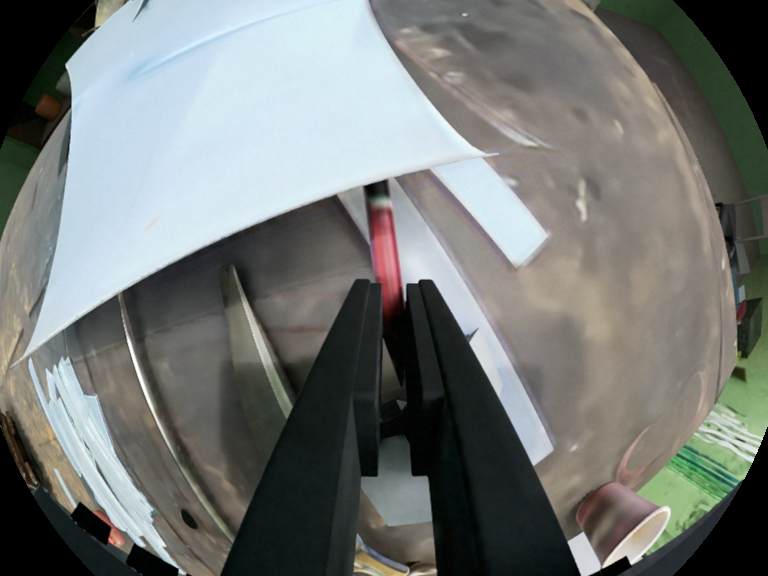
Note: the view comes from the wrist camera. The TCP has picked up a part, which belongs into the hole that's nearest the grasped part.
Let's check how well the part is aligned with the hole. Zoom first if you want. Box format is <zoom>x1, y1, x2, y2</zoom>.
<zoom>310, 260, 520, 470</zoom>
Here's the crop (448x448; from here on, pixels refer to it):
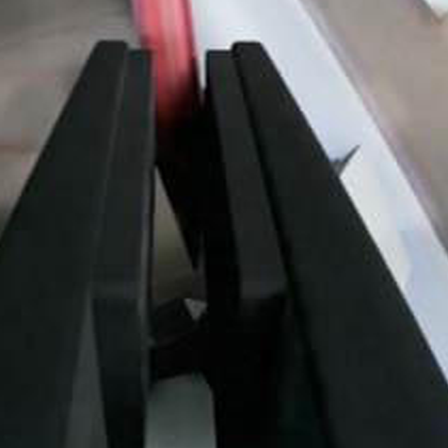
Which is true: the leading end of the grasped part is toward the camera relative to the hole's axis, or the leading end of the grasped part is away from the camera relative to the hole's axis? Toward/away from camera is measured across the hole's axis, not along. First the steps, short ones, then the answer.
Leading end at (195, 270), hole at (161, 323)
Gap along the axis ≈ 1.6 mm
Pushed straight in, it lands at (200, 280)
Its miss has a component of 21.6 px away from the camera
Scale that way ≈ 2.63 px/mm
Offset = 21.6 / 2.63 = 8.2 mm
So: away
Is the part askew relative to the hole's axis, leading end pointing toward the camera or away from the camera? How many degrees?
away, 7°
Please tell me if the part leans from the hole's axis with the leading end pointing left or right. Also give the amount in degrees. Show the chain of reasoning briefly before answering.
Leading end at (195, 270)
30 mm back along its center line: (167, 45)
If it were straight, that would be at (100, 65)
The difference has a component of 67.0 px right
At about 7.83 px/mm, that's 67.0 / 7.83 = 8.6 mm
Its back end leans asin(8.6 / 30) = 17° that way, so its leading end points left
So: left, 17°
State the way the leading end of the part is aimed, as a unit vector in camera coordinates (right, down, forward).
[0.13, 0.99, 0.04]
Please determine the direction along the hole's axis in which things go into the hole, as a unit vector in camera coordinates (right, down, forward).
[0.42, 0.91, -0.03]
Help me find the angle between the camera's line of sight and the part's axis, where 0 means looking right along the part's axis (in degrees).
67°
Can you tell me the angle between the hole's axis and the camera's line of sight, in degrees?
69°
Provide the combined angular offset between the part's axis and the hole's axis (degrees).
18°
